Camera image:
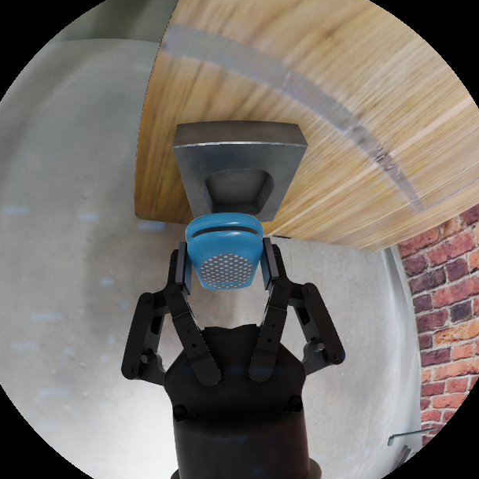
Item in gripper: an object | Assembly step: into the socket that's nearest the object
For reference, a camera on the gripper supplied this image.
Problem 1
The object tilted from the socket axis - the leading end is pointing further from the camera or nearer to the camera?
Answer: further
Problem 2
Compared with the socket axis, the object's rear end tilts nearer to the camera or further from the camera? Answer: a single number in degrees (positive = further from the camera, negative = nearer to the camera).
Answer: -10
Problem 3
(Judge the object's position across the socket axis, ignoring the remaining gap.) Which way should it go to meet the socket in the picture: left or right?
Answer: Right
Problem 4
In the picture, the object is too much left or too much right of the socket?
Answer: Too much left
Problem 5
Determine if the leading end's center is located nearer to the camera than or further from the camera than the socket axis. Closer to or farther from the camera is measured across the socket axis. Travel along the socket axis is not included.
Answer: further
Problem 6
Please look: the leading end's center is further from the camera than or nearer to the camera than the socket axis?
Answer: further
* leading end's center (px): (224, 240)
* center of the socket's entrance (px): (237, 197)
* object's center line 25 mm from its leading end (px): (226, 269)
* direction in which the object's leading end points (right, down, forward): [-0.08, -0.86, 0.50]
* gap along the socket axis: 39.0 mm
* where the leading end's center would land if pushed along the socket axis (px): (222, 200)
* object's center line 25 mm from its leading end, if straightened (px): (226, 270)
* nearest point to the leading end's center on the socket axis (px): (242, 237)
